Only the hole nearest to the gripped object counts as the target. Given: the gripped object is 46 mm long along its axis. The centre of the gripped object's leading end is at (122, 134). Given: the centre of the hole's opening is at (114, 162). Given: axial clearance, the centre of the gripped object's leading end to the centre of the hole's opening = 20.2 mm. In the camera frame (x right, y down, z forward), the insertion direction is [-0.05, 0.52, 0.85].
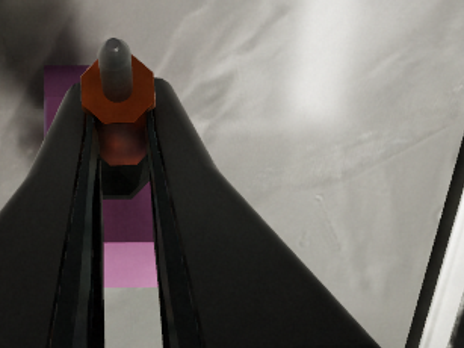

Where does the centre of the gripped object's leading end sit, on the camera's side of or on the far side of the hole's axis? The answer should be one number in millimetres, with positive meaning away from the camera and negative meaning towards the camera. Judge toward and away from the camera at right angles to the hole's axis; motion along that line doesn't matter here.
-2
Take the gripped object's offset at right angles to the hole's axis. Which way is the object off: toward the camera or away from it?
Toward the camera, 2 mm.
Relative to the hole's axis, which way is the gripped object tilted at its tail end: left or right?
Left
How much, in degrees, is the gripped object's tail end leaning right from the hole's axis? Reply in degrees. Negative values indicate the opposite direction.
-5
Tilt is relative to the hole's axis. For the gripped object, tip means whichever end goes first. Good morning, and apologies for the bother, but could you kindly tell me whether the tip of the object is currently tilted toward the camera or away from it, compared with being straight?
Away
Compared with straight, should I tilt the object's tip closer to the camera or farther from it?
Closer to the camera.
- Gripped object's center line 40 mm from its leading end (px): (114, 58)
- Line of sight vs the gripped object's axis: 16 degrees
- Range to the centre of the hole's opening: 20.6 cm
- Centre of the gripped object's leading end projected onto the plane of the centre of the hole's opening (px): (115, 173)
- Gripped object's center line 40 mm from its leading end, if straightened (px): (141, 28)
